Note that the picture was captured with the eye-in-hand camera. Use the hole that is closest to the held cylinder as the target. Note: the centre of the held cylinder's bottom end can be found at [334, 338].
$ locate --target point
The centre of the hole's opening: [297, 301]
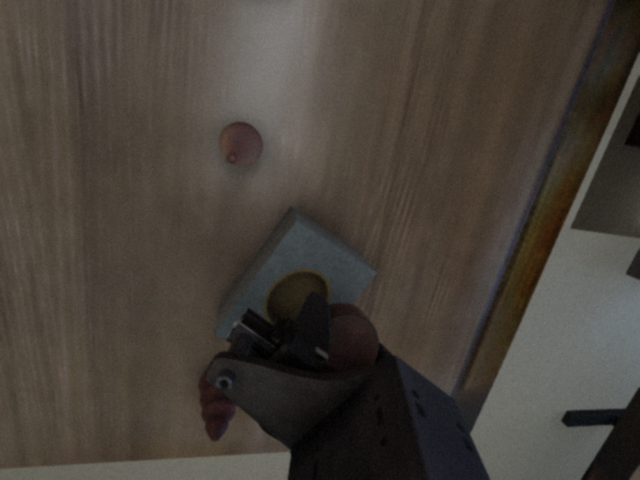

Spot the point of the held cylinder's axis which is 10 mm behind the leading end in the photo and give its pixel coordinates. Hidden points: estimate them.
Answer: [337, 346]
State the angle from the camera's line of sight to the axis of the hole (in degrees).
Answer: 32.2
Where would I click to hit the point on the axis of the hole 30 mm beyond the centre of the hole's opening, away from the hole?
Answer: [304, 330]
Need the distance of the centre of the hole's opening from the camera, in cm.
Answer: 19.9 cm
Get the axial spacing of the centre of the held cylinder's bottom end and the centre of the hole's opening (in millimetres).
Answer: 38
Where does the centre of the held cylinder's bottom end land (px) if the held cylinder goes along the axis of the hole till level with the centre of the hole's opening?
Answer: [320, 300]
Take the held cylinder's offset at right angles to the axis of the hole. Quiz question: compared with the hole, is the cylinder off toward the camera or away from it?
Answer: Away from it
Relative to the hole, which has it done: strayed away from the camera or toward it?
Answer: away
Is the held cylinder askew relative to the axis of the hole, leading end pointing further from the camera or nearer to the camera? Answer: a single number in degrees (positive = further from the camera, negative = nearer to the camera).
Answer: 14.3
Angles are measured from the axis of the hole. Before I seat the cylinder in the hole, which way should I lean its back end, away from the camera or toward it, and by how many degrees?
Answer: Away from the camera, by 14.3 degrees.
